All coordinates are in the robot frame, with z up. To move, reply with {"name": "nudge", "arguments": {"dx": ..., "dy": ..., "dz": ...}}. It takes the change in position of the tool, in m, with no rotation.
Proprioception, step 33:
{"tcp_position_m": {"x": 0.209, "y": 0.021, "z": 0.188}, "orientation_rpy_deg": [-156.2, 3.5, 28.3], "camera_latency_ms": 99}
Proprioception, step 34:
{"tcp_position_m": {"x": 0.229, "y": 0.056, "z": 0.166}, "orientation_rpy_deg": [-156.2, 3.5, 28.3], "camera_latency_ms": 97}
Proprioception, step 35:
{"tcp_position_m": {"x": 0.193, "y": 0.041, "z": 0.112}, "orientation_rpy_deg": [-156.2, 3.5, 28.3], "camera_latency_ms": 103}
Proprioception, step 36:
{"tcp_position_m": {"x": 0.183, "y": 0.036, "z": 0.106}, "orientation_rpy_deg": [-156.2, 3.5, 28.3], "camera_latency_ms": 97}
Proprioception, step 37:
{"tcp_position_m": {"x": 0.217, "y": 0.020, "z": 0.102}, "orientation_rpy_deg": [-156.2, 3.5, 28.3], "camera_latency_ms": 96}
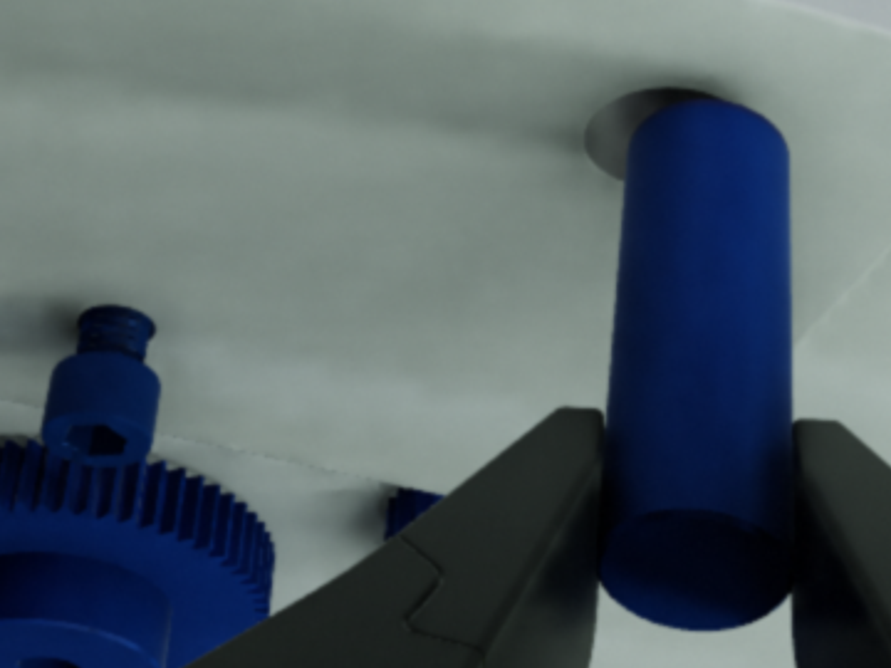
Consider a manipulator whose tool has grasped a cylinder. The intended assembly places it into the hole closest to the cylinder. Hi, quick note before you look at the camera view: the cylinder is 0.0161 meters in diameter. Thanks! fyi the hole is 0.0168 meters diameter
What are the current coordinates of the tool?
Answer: {"x": 0.217, "y": 0.020, "z": 0.102}

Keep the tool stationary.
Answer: {"name": "nudge", "arguments": {"dx": 0.000, "dy": 0.000, "dz": 0.000}}

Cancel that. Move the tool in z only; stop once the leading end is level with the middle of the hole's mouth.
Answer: {"name": "nudge", "arguments": {"dx": 0.000, "dy": 0.000, "dz": -0.005}}

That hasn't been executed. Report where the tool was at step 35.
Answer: {"x": 0.193, "y": 0.041, "z": 0.112}
